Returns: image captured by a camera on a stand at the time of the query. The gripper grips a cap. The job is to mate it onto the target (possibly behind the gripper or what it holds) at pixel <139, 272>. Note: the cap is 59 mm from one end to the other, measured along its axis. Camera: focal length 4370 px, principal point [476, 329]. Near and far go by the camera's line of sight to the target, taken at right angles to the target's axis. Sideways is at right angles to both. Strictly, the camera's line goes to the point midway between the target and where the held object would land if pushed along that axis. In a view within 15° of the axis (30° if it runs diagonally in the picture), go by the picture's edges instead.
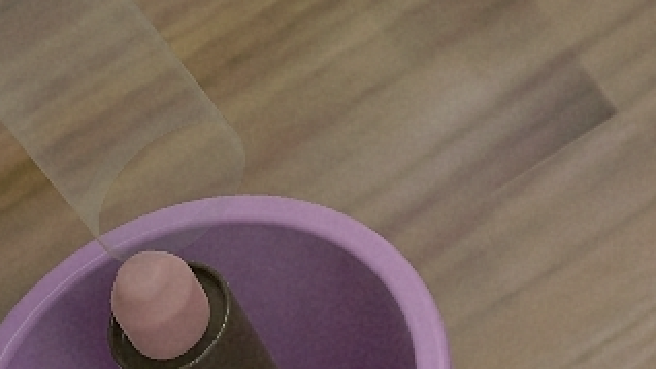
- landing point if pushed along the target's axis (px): [191, 223]
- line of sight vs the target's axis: 39.3°

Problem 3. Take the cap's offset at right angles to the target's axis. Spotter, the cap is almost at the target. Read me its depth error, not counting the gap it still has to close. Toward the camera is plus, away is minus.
-2.0 mm

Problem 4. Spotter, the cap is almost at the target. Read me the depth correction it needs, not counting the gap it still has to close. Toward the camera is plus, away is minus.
+2.0 mm

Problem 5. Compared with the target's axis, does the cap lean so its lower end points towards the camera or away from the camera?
towards

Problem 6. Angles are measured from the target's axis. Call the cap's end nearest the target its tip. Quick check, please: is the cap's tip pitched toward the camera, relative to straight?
Yes
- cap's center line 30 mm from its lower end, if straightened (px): [75, 40]
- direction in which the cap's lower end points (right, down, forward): [0.45, 0.59, 0.67]
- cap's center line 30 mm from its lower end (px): [34, 22]
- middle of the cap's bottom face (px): [171, 191]
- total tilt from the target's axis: 12.8°
